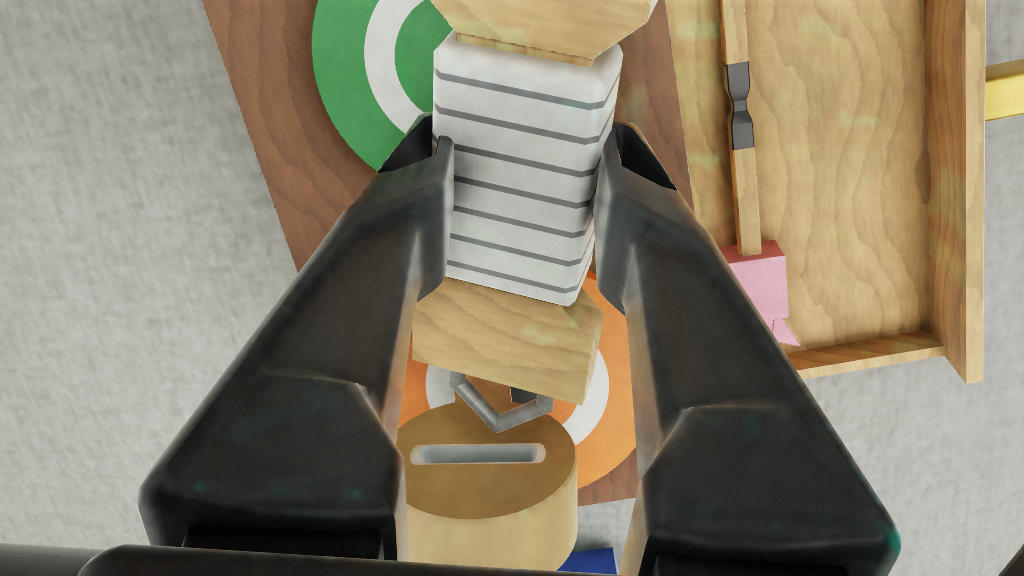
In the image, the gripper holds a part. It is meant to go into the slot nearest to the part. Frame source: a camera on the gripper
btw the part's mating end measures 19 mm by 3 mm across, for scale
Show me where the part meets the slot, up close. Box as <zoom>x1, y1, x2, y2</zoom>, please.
<zoom>250, 0, 770, 520</zoom>
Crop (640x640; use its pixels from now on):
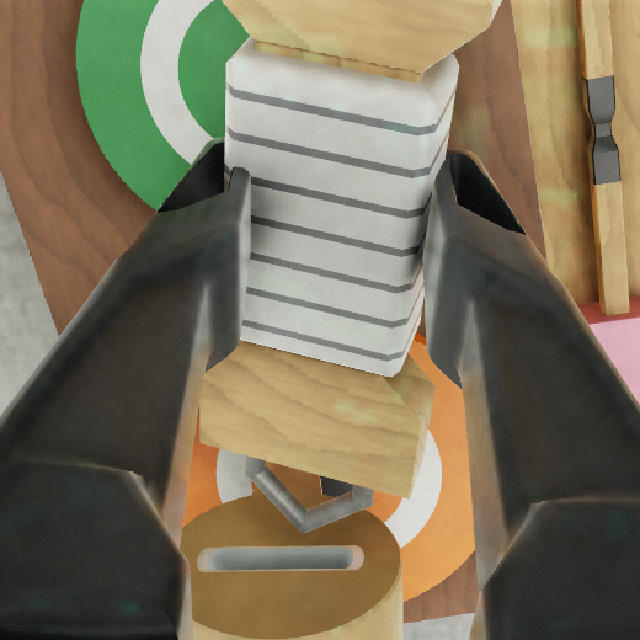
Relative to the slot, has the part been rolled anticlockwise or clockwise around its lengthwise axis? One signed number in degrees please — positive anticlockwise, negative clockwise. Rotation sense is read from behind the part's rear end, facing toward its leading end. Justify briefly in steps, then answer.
Across its leading end, its midline runs from (290, 524) to (318, 532)
Matched to the slot, that would run from (289, 527) to (318, 529)
So it's rolled about 16° clockwise
So: -16
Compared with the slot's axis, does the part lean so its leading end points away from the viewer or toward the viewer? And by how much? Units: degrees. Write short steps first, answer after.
If it were straight, the part would be seen about 54° from end-on
It's seen about 42° from end-on
Its rear end leans 54 - 42 = 12° toward the viewer, so its leading end points away from the viewer
So: 12° away
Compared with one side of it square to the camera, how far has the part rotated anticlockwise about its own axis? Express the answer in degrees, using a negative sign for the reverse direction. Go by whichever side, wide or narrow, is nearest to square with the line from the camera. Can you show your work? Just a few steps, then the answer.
Across its leading end, its midline runs from (290, 524) to (318, 532)
Square to the camera, that would run from (289, 527) to (318, 530)
So it's rolled about 14° clockwise
So: -14
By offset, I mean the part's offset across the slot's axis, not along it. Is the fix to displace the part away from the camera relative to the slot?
No
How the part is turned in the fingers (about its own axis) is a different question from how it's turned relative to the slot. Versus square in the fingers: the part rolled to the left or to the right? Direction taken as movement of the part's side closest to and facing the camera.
left
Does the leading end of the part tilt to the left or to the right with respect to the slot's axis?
left
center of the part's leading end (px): (304, 528)
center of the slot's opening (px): (280, 558)
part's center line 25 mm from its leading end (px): (315, 401)
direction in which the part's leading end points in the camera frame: [-0.07, 0.77, 0.63]
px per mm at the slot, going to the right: 6.9
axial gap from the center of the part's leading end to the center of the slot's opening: 2.3 mm
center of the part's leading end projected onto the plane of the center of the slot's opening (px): (305, 541)
